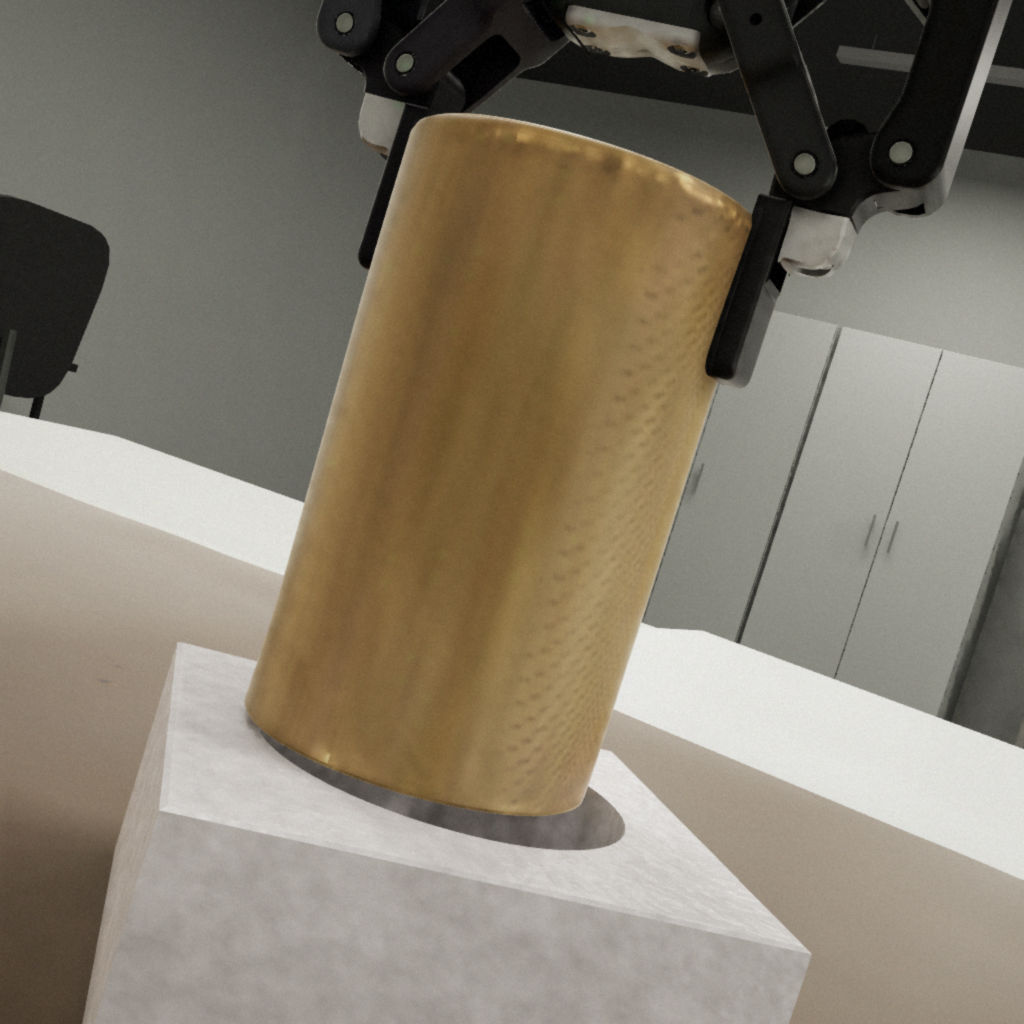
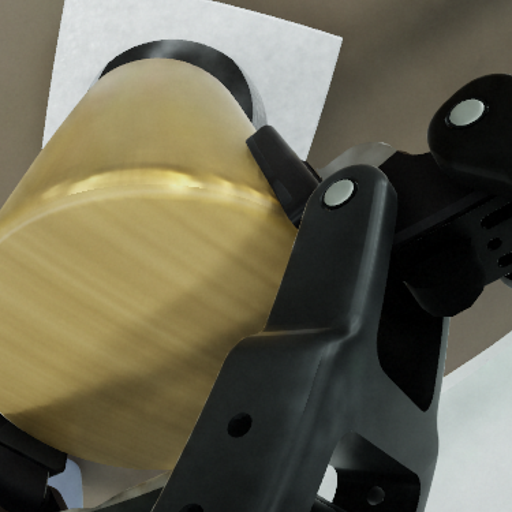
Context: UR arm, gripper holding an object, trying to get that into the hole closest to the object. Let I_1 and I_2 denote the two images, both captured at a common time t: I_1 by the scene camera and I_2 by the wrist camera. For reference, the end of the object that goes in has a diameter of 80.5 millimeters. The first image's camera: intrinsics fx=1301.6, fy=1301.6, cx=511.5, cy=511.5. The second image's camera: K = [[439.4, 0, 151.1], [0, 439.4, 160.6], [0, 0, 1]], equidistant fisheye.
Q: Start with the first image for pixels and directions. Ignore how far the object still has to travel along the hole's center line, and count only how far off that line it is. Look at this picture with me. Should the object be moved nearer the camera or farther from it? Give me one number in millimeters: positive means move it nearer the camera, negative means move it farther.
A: +3.6 mm
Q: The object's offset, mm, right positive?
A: -7.4 mm
